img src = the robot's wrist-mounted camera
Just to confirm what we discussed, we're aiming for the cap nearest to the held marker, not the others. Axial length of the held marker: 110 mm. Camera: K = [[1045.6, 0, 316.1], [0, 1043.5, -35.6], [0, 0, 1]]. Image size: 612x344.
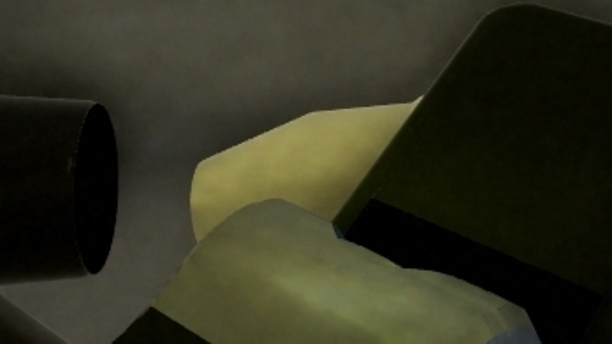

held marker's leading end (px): (207, 207)
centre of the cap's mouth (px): (93, 187)
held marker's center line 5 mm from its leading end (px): (263, 203)
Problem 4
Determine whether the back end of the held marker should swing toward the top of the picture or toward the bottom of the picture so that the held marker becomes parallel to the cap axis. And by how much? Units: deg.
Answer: down, 3°
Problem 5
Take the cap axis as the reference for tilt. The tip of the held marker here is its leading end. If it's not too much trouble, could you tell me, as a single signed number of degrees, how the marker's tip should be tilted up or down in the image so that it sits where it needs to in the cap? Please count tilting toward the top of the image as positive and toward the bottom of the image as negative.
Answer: +3°
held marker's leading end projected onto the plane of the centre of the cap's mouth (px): (93, 209)
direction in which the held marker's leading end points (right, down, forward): [-0.97, 0.12, 0.23]
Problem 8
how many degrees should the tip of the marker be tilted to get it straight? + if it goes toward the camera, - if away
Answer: +11°
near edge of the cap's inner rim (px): (69, 187)
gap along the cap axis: 9.9 mm
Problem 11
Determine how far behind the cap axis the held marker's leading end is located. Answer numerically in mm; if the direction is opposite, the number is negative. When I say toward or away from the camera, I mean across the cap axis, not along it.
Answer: -0.1
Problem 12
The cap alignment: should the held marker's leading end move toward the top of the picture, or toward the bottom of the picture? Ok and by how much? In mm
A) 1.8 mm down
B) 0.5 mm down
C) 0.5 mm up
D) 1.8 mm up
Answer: D
